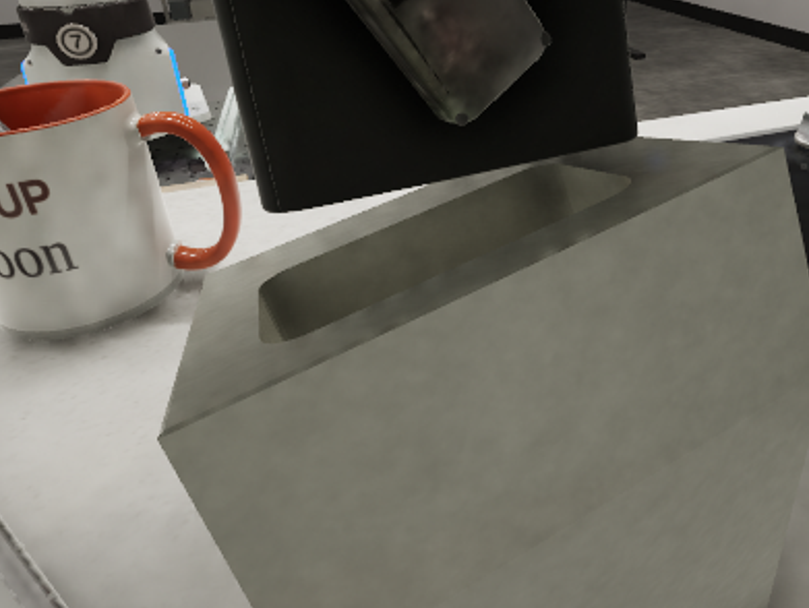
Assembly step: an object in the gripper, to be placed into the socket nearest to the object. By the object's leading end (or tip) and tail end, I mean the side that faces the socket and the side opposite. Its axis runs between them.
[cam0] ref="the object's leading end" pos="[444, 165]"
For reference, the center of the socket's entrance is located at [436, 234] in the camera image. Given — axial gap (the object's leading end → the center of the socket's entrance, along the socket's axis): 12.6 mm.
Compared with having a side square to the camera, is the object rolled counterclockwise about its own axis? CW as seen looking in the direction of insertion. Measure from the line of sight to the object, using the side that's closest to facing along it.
yes
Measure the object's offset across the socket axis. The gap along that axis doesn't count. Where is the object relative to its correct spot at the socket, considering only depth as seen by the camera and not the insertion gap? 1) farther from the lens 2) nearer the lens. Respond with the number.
1
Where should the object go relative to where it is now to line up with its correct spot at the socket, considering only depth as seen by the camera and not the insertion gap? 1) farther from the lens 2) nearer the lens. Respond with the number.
2
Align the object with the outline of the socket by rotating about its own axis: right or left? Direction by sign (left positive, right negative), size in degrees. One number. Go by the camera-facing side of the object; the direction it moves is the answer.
1
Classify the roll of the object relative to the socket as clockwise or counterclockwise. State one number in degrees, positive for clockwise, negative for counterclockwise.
-1
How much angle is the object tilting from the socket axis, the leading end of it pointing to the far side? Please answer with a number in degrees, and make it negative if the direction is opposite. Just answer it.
-3
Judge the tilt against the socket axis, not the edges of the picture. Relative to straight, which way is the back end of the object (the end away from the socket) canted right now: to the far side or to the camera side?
Far side
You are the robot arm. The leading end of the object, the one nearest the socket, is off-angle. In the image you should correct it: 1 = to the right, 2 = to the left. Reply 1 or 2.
1
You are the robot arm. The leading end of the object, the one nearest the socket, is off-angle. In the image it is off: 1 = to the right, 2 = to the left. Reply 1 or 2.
2
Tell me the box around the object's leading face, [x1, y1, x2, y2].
[259, 132, 656, 219]
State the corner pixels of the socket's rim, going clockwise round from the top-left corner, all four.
[257, 280], [544, 161], [648, 180], [259, 355]
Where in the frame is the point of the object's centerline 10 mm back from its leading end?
[436, 119]
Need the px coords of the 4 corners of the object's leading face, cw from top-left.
[259, 190], [552, 132], [656, 137], [263, 219]
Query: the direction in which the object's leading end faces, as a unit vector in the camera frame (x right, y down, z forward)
[0.16, 0.97, 0.21]
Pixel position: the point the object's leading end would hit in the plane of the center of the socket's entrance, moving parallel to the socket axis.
[463, 218]
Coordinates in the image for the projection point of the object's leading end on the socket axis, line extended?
[415, 180]
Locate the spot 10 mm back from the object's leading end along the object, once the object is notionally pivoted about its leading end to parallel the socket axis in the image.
[428, 121]
